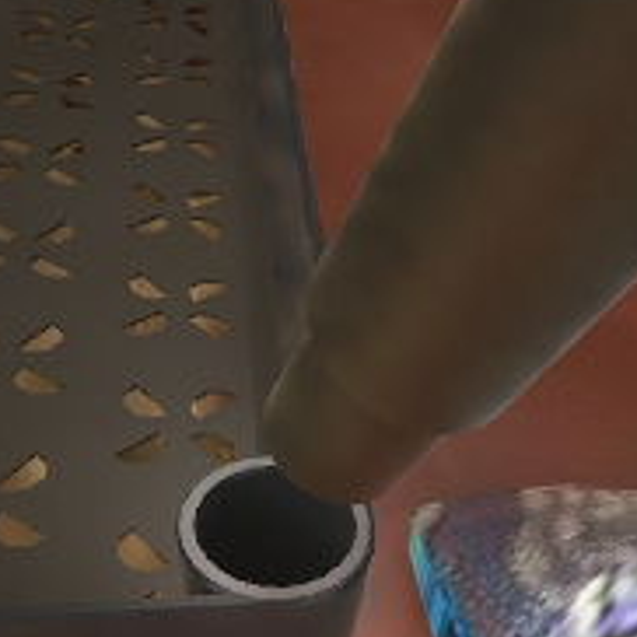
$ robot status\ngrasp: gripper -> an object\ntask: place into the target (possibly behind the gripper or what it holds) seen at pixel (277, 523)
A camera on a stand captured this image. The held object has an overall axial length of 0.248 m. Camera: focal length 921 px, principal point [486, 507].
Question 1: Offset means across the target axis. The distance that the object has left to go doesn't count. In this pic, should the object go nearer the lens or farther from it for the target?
Nearer

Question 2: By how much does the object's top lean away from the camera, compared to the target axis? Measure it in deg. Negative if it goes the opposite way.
-17

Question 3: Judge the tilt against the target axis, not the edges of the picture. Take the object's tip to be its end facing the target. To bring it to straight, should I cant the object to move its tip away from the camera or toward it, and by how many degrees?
Tip toward the camera, 17°

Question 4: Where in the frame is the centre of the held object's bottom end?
[337, 436]

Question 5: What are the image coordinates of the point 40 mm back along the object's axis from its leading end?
[589, 107]

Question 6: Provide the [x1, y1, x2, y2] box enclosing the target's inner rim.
[199, 468, 352, 583]

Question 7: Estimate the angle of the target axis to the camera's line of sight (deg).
40°

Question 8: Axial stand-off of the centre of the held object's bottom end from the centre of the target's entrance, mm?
9.6 mm

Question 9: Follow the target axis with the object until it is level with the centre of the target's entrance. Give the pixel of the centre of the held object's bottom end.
[328, 508]
